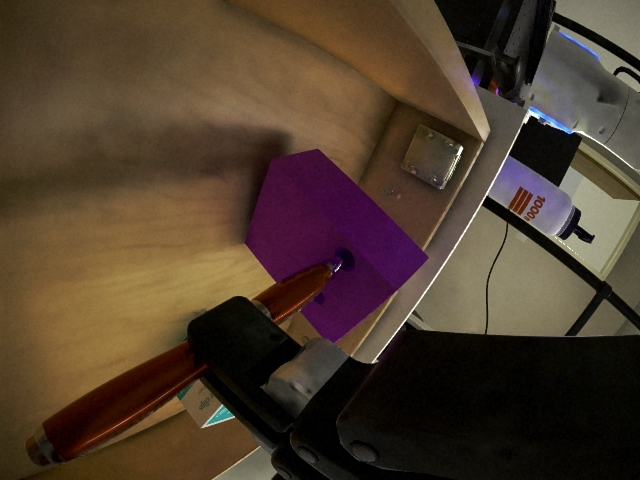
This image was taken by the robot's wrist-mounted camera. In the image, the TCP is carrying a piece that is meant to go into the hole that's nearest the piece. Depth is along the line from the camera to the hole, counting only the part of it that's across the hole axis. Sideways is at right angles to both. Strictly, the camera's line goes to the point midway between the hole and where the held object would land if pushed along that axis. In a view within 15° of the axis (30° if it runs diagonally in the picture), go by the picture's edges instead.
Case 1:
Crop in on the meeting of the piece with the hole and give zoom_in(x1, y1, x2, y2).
zoom_in(250, 210, 370, 330)
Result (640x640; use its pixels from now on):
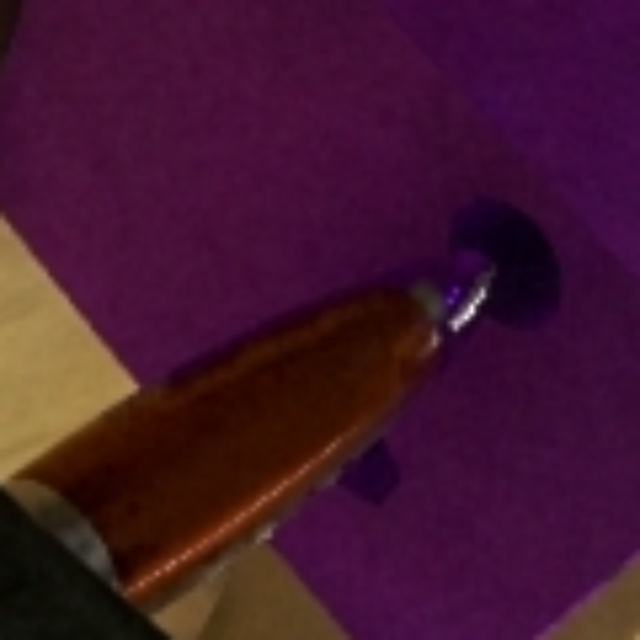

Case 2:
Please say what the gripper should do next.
Swing the piece's back end 10 degrees away from the viewer, pivoting on its leading end. Move the piece 0.6 mm toward the viewer. Then slide it straight in.
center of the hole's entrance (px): (504, 264)
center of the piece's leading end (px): (483, 272)
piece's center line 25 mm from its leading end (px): (314, 385)
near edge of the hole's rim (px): (546, 236)
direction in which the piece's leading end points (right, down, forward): [0.55, -0.28, 0.78]
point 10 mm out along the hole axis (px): (430, 312)
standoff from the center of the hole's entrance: 2.1 mm
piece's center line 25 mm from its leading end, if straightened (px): (280, 403)
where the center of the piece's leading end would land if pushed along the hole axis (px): (497, 263)
